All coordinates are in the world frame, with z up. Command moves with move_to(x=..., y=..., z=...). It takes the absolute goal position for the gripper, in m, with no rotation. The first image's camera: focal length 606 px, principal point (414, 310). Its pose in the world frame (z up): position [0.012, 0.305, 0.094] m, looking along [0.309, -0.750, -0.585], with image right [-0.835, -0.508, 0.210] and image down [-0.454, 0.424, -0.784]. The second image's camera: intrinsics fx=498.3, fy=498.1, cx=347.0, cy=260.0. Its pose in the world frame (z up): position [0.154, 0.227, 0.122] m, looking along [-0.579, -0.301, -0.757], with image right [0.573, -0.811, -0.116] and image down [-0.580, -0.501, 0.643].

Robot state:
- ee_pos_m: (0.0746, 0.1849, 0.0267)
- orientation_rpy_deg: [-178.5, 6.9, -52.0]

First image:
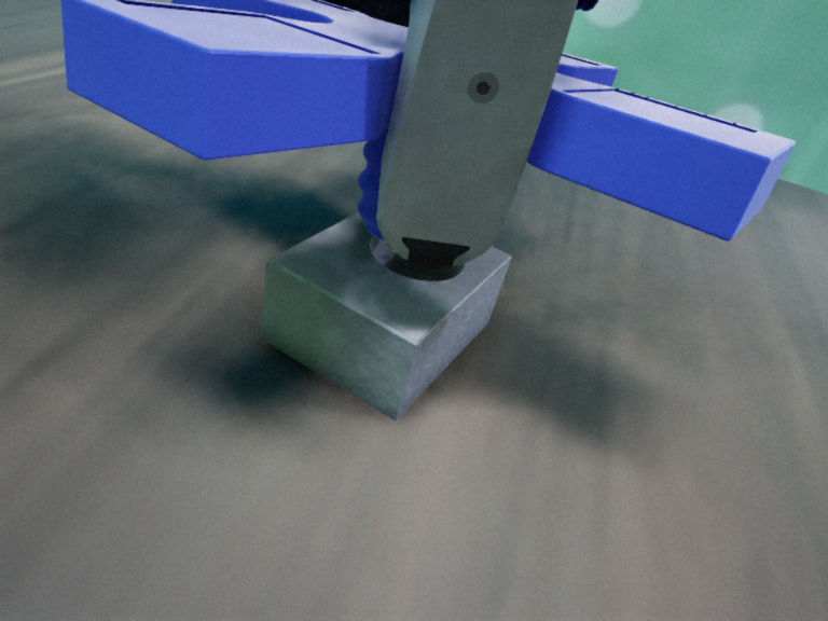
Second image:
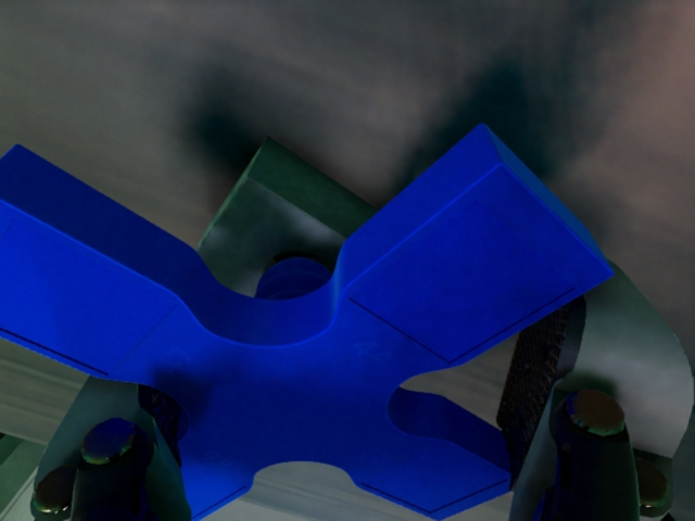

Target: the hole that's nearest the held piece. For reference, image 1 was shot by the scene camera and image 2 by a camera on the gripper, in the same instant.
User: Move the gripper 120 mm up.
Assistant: move_to(x=0.0746, y=0.1849, z=0.1467)
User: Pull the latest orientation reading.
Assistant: [-178.5, 6.9, -52.0]
